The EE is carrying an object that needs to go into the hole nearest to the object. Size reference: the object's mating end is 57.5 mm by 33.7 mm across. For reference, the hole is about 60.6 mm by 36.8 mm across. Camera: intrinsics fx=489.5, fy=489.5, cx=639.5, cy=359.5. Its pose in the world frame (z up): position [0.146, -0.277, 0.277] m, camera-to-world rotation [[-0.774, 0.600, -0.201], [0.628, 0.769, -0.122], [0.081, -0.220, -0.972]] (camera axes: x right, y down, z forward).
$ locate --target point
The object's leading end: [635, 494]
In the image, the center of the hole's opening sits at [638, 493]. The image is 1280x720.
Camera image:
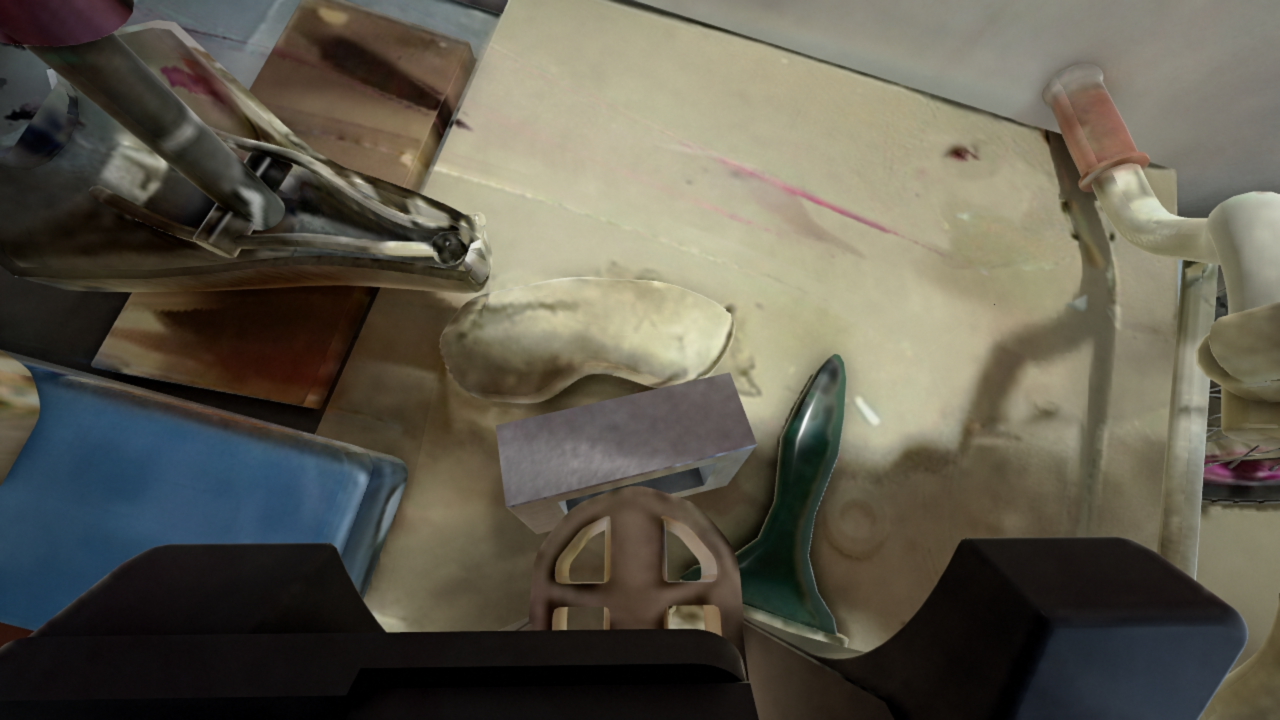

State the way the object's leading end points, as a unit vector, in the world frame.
[-0.62, -0.76, -0.19]
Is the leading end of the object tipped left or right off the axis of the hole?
Right
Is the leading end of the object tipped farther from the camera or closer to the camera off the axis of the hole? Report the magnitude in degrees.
Closer, 3°
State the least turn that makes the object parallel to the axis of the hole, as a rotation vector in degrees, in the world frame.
[2, -5, 13]
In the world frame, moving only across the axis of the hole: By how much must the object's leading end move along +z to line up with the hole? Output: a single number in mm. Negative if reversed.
-33
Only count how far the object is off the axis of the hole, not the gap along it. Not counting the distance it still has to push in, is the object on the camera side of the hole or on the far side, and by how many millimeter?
On the camera side, 35 mm.
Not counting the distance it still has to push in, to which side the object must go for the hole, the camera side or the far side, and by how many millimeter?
To the far side, 35 mm.
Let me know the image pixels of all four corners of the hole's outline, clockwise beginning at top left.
[557, 502], [717, 462], [704, 485], [569, 520]
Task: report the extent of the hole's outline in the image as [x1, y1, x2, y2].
[557, 462, 717, 520]
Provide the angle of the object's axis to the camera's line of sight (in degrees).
81°
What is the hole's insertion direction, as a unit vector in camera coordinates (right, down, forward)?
[-0.25, -0.86, 0.45]
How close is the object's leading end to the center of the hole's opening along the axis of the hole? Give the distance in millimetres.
8 mm
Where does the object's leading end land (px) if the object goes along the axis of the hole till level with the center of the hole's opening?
[629, 472]
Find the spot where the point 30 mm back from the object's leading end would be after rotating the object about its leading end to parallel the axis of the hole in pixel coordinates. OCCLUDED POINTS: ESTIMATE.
[659, 592]
